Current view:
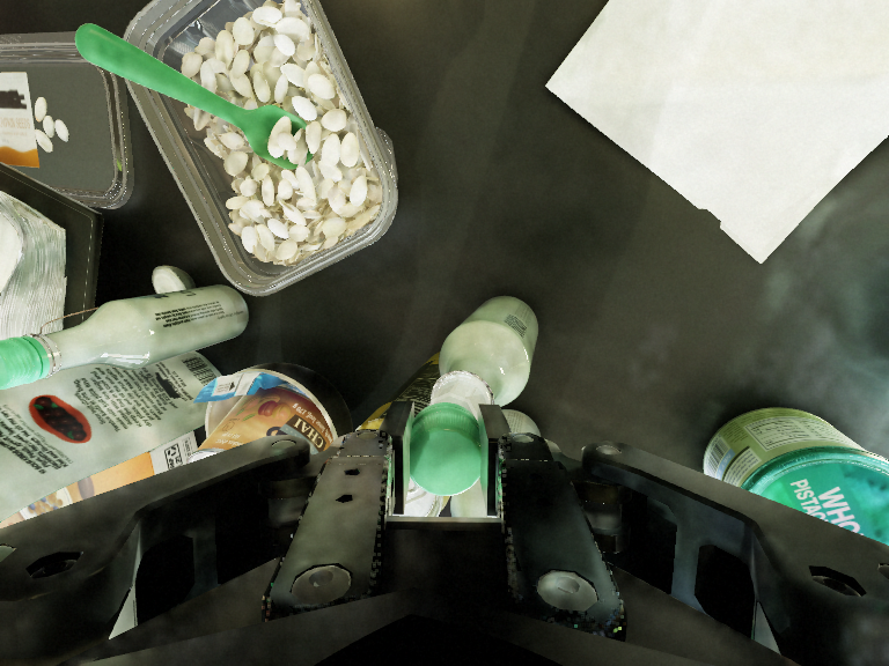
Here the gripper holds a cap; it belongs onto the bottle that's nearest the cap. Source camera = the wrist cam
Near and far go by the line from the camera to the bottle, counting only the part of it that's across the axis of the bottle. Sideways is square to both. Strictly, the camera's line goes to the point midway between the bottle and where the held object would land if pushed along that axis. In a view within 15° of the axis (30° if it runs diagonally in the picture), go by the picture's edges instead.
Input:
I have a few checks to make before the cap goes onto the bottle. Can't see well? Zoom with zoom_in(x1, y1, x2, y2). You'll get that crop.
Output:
zoom_in(370, 370, 510, 510)
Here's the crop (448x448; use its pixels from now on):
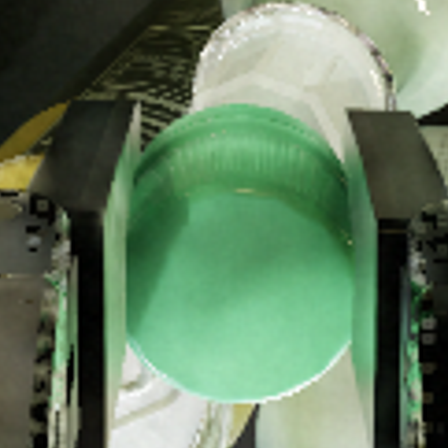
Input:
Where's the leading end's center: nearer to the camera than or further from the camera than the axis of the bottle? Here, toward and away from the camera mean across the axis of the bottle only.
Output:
Further
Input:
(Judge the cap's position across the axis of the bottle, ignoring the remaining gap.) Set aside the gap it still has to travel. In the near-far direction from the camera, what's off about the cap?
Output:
It's too far from the camera.
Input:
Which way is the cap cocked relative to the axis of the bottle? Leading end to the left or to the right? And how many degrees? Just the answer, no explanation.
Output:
13 degrees left
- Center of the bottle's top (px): (261, 156)
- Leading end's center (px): (239, 206)
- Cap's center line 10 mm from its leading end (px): (238, 254)
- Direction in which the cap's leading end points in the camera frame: [0.01, -0.26, 0.97]
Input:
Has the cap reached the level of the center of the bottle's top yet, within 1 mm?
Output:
No
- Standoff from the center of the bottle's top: 9.7 mm
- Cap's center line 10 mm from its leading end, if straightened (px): (214, 250)
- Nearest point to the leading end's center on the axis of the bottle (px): (240, 193)
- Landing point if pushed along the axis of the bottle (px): (261, 169)
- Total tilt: 14 degrees
